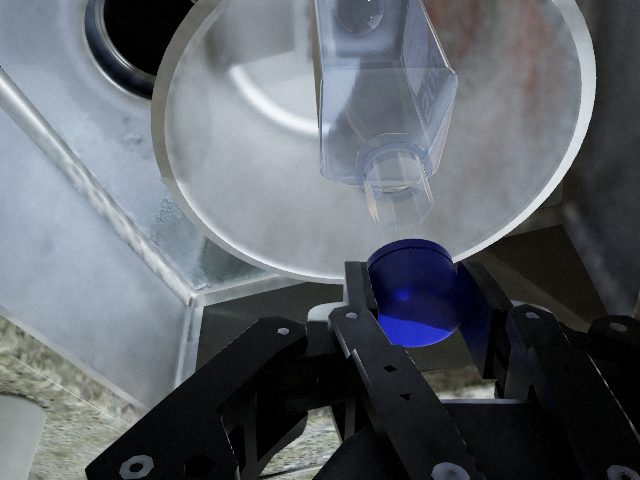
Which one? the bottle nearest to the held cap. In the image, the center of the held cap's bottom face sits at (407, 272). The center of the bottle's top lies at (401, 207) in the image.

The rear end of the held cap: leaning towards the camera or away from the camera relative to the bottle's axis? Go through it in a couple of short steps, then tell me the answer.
If it were straight, the held cap would be seen about 53° from end-on
It's seen about 46° from end-on
Its rear end leans 53 - 46 = 7° towards the camera, so its leading end points away from the camera
=> towards
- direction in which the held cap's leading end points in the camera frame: [-0.01, -0.66, 0.76]
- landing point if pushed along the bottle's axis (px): (394, 208)
